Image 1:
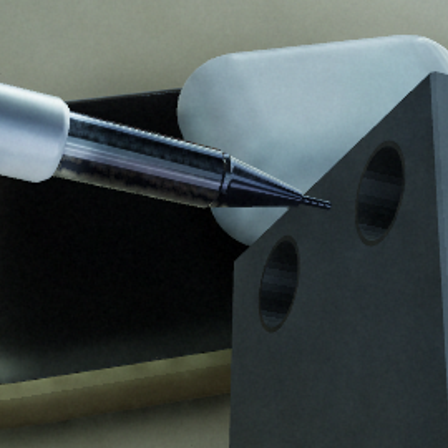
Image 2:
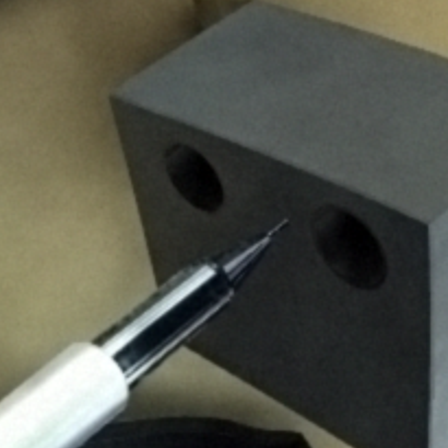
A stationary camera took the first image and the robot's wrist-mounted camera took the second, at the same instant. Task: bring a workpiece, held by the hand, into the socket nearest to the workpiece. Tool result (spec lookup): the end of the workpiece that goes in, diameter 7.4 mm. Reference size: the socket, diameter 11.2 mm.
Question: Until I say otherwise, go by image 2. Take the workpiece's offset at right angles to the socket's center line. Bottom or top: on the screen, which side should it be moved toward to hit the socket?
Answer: bottom

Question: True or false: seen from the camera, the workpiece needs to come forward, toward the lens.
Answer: True

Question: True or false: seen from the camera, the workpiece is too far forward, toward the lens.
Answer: False

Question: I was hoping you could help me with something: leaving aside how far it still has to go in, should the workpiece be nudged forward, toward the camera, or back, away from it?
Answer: forward
